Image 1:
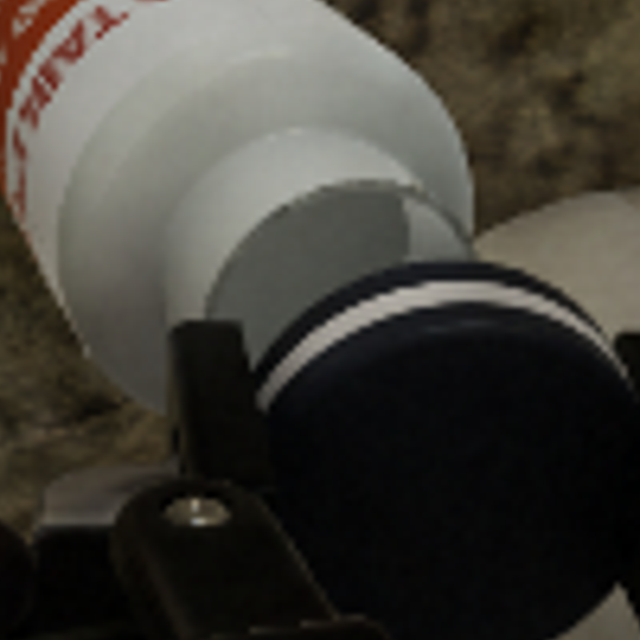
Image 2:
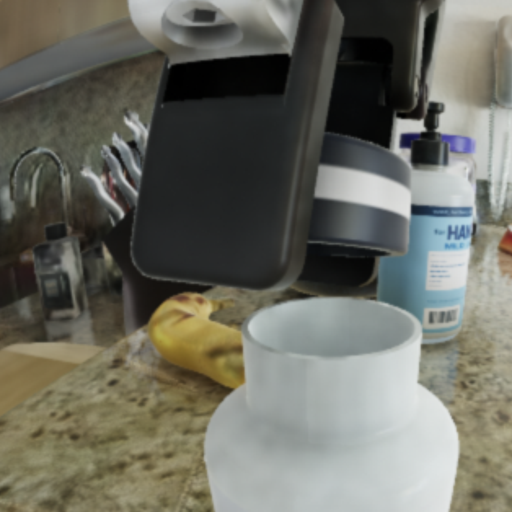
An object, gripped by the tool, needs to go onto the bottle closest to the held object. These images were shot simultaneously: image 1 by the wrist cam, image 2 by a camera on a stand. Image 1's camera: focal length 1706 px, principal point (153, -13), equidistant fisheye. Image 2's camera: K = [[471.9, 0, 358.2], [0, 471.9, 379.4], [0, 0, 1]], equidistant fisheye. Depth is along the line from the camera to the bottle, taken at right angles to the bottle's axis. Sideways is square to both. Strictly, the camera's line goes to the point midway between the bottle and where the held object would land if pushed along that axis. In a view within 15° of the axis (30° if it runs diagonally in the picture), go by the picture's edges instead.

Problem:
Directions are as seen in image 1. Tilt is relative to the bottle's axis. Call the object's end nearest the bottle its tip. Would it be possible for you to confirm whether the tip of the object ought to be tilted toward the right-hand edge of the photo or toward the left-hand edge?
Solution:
It ought to be tilted toward the left-hand edge.
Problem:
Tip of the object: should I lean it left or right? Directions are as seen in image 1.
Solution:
Left.
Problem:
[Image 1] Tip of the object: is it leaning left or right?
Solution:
Right.
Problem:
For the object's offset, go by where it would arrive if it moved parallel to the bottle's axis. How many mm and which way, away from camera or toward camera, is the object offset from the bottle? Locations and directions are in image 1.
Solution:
8.2 mm away from the camera.
